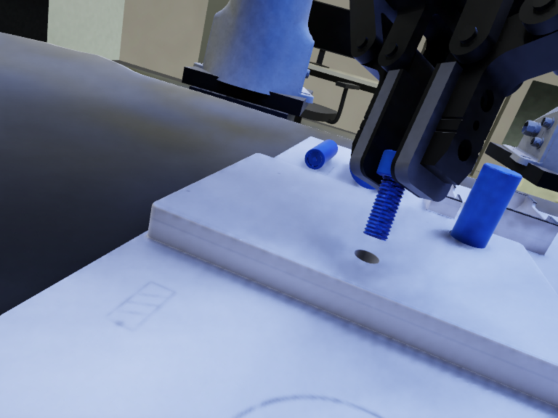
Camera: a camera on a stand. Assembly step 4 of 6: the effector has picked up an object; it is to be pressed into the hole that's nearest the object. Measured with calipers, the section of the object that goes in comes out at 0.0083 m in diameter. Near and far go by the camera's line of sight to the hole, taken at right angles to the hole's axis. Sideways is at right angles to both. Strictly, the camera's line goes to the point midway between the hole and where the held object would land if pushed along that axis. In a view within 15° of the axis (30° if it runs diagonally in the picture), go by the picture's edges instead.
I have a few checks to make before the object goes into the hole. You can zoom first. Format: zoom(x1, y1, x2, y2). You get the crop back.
zoom(250, 180, 420, 350)
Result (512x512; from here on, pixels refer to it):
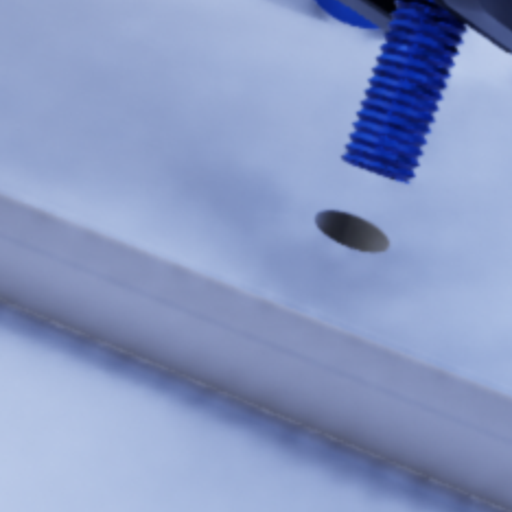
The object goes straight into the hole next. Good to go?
Not yet. Swing the object's rear end 18.2° toward the viewer, pivoting on its lower end. Move the object 0.6 cm away from the viewer. Then slide it straight in.
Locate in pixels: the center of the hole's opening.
(352, 230)
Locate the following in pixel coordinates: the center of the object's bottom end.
(375, 171)
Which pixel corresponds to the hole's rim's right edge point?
(388, 245)
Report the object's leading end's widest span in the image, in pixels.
79 px
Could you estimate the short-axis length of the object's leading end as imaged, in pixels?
4 px
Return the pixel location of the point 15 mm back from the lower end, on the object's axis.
(422, 43)
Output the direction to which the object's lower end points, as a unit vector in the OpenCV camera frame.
[-0.32, 0.94, 0.07]
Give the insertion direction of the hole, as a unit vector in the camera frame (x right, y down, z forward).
[-0.25, 0.89, 0.38]
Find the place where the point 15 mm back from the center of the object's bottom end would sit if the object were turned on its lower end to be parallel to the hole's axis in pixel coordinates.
(424, 49)
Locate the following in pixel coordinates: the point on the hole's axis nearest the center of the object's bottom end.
(382, 153)
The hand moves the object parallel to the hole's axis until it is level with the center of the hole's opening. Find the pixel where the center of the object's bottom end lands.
(344, 251)
